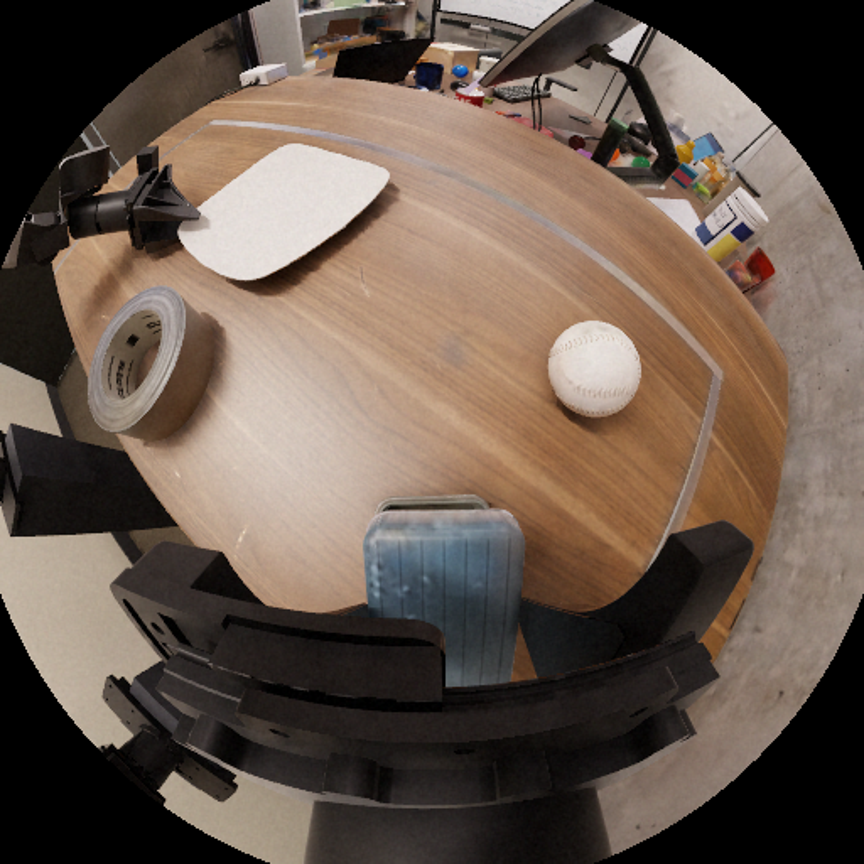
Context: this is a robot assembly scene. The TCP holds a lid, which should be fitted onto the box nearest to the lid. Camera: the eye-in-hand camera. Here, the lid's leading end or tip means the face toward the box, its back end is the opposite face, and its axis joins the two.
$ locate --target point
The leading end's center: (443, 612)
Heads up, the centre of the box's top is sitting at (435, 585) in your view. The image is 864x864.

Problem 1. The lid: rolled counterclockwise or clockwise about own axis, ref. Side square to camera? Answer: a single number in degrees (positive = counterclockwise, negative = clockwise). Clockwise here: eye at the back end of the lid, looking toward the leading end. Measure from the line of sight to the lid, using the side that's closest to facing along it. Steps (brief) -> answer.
Across its leading end, its midline runs from (372, 611) to (513, 608)
Square to the camera, that would run from (373, 613) to (513, 606)
So it's rolled about 2° clockwise
Answer: -2
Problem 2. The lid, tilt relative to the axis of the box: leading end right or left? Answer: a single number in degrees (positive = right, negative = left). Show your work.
Leading end at (443, 612)
20 mm back along its center line: (444, 632)
If it were straight, that would be at (448, 626)
The difference has a component of 5.4 px left
At about 2.05 px/mm, that's 5.4 / 2.05 = 2.6 mm
Its back end leans asin(2.6 / 20) = 7° that way, so its leading end points right
Answer: 7
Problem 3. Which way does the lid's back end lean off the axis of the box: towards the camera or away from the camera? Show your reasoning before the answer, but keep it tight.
If it were straight, the lid would be seen about 23° from end-on
It's seen about 32° from end-on
Its back end leans 32 - 23 = 9° away from the camera, so its leading end points towards the camera
Answer: Away
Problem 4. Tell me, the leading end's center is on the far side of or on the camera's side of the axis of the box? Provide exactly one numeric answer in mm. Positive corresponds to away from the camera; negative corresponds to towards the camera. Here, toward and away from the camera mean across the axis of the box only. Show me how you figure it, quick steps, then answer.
Leading end at (443, 612), box at (435, 585)
Gap along the axis ≈ 39.7 mm
Pushed straight on, it lands at (436, 591)
Its miss has a component of 5.9 px away from the camera
Scale that way ≈ 1.38 px/mm
Offset = 5.9 / 1.38 = 4.3 mm
Answer: 4.3
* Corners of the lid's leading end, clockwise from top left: (365, 509), (519, 507), (505, 681), (381, 684)
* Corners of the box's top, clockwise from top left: (377, 501), (489, 498), (488, 653), (384, 659)
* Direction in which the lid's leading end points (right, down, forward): [0.01, 0.01, 1.00]
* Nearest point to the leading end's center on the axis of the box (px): (442, 605)
